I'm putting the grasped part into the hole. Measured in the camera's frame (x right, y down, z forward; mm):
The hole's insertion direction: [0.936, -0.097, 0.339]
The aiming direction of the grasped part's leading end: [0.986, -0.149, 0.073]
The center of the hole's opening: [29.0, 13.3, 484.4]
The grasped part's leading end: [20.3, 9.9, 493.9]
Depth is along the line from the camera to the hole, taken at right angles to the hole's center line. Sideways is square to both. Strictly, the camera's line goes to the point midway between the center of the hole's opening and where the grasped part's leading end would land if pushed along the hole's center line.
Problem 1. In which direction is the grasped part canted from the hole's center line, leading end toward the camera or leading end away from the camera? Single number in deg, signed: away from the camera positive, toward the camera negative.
-16
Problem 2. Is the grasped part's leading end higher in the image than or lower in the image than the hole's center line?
Higher
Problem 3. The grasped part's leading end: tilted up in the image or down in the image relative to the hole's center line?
Up
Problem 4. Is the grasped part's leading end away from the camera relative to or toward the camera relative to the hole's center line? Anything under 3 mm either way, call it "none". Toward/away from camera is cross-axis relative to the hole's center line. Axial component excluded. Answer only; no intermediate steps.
Away
